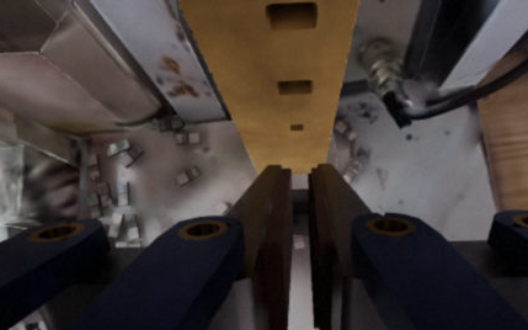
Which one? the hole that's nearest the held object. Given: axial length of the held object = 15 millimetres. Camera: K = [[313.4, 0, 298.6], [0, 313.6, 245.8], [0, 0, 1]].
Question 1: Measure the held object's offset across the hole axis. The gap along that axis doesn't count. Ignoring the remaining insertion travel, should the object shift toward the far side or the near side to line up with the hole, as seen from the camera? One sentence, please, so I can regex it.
It should shift toward the near side.
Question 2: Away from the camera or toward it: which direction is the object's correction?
Toward the camera.
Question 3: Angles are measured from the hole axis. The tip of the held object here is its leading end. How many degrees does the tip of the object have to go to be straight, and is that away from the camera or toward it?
4°, away from the camera
